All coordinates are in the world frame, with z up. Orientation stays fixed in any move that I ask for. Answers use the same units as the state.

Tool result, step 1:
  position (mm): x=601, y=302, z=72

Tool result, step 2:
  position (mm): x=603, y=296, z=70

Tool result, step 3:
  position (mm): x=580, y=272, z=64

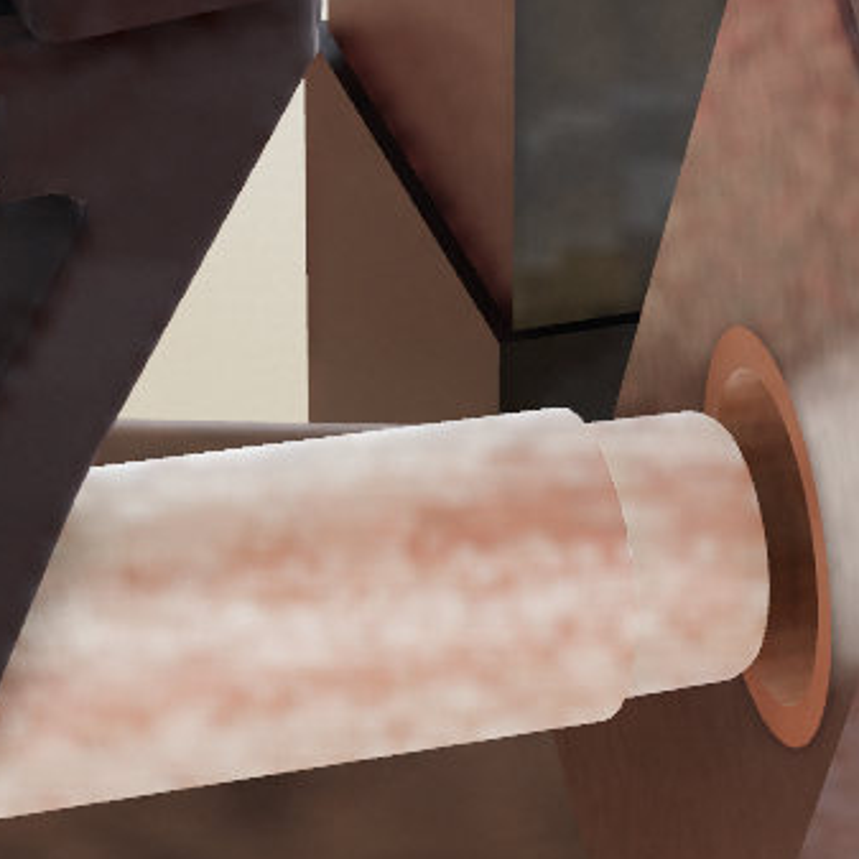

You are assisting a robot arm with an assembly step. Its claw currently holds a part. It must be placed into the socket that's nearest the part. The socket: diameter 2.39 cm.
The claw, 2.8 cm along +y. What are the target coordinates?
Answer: x=580, y=300, z=64

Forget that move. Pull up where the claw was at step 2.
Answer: x=603, y=296, z=70
